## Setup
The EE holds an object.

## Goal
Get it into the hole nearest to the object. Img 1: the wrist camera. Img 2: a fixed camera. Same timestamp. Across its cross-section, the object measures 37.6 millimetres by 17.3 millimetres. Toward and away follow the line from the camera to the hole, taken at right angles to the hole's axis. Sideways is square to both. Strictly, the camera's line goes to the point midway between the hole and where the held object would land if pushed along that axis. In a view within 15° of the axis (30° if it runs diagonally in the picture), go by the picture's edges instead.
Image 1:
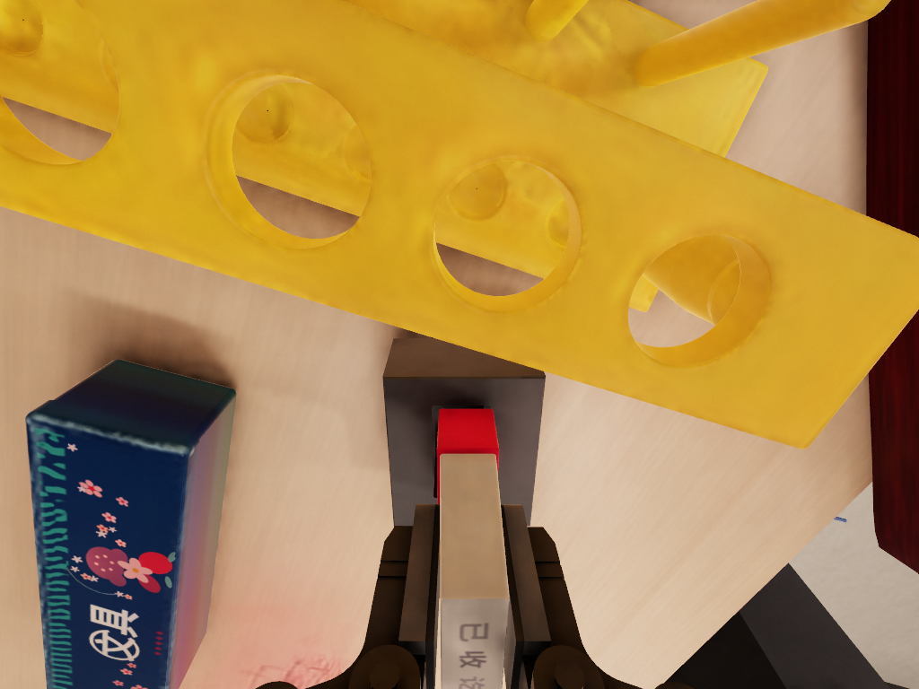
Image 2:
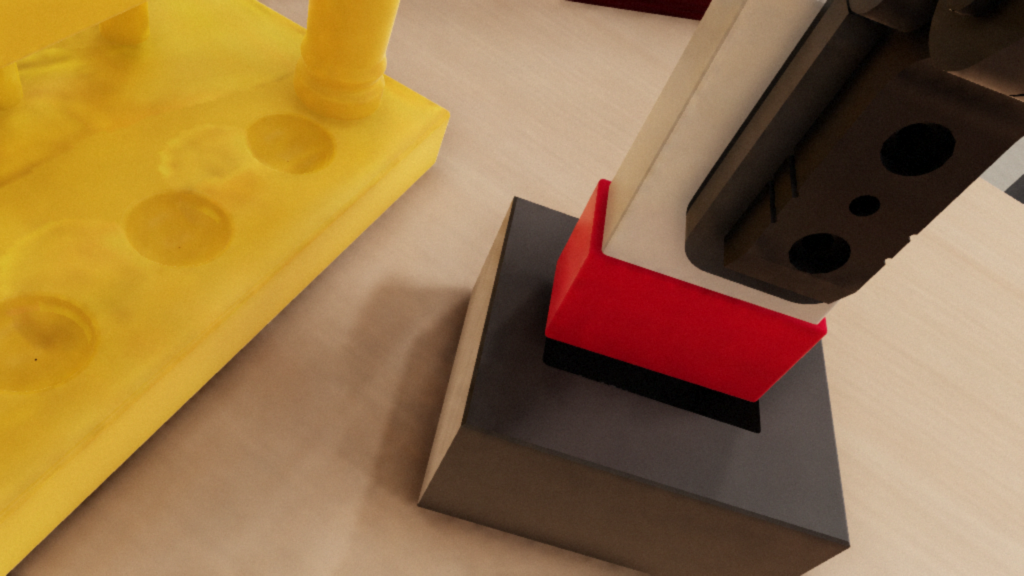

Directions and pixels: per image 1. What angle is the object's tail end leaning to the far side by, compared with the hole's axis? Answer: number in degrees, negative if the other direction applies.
-1.4

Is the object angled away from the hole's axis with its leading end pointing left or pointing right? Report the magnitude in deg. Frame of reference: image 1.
right, 0.4 degrees

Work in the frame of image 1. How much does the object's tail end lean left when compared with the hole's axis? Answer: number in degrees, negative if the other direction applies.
+0.4

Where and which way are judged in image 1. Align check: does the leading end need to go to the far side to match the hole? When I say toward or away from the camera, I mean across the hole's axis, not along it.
yes

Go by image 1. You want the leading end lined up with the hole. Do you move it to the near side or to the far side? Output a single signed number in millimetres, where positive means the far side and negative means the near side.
+2

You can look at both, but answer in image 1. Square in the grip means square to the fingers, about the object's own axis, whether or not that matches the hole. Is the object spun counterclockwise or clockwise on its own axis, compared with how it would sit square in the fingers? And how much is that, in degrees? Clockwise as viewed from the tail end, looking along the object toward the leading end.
counterclockwise, 0.6 degrees

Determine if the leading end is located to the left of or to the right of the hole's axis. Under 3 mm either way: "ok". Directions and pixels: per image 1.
ok

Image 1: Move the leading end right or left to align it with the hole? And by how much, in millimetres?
left, 2 mm

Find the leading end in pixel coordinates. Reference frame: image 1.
(465, 455)

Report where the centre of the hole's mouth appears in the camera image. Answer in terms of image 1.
(460, 454)

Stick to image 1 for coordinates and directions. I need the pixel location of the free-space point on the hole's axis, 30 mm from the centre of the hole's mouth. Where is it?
(463, 522)

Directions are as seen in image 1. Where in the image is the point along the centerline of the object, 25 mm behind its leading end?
(467, 511)

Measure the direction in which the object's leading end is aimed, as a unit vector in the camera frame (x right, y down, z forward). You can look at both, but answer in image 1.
[-0.01, -0.40, 0.92]

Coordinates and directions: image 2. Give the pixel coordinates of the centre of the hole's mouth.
(655, 353)

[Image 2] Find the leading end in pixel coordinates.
(653, 331)

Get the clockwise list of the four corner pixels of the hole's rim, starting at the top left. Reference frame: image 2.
(555, 276), (755, 345), (761, 434), (541, 363)

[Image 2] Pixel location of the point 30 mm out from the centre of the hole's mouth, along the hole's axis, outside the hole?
(746, 242)

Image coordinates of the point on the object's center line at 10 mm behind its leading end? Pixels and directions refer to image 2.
(678, 296)

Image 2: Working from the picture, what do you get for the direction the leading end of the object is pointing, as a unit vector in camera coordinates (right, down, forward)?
[-0.28, 0.60, 0.75]

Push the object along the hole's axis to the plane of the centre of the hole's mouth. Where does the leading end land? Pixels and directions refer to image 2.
(643, 343)

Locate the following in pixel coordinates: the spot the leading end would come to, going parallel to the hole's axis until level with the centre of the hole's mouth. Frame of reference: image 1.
(464, 448)

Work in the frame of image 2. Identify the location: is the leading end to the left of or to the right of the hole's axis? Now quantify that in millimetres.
left, 3 mm

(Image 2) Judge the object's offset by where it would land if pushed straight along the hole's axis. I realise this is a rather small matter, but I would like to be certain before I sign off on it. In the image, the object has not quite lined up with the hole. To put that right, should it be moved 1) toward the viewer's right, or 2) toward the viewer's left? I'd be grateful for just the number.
1
